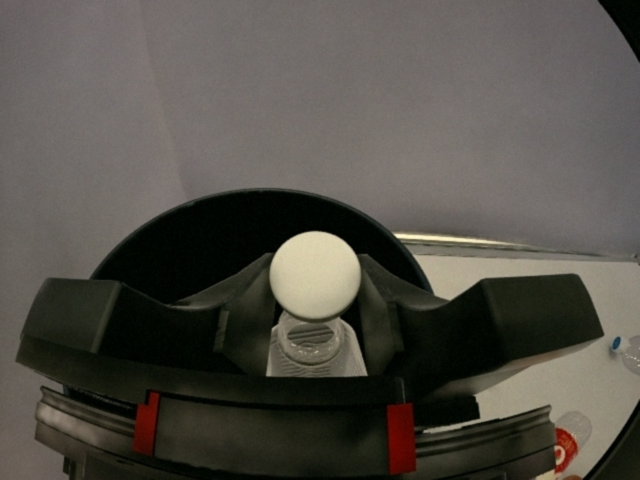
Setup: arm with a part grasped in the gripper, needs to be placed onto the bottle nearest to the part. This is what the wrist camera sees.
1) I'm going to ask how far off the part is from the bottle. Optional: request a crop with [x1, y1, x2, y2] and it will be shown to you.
[200, 190, 410, 400]
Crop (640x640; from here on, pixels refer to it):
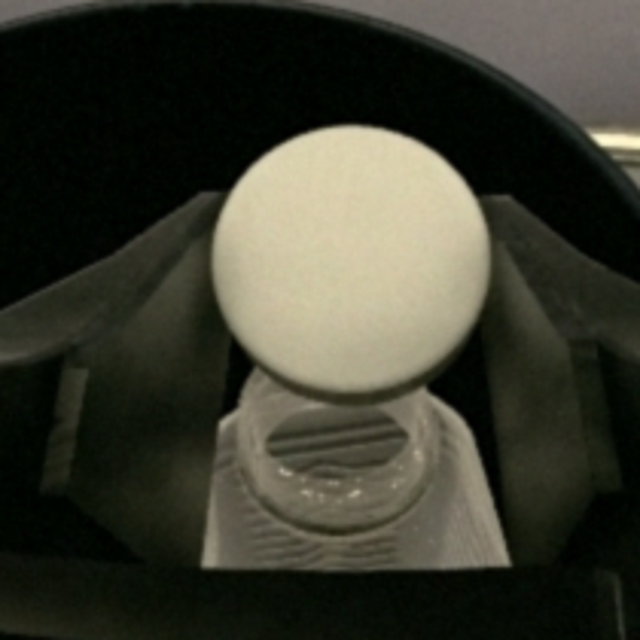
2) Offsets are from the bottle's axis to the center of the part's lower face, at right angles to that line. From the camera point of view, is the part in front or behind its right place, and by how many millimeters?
In front, 1.9 mm
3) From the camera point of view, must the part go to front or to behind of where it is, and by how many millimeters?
To behind, 1.9 mm
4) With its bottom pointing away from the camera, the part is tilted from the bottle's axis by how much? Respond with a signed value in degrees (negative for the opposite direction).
23
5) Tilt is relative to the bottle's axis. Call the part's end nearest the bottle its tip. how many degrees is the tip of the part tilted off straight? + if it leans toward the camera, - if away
-23°
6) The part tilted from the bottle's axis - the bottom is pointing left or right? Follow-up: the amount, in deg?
right, 2 degrees
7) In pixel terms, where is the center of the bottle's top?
[334, 402]
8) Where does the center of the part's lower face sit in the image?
[352, 276]
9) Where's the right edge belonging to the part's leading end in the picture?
[483, 269]
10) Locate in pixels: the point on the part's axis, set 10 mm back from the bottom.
[350, 257]
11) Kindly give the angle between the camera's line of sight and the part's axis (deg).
15 degrees
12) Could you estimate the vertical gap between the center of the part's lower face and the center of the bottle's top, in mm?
40.1 mm
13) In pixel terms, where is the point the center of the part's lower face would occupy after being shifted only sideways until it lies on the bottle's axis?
[326, 267]
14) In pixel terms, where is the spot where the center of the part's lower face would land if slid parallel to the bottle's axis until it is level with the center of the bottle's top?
[356, 410]
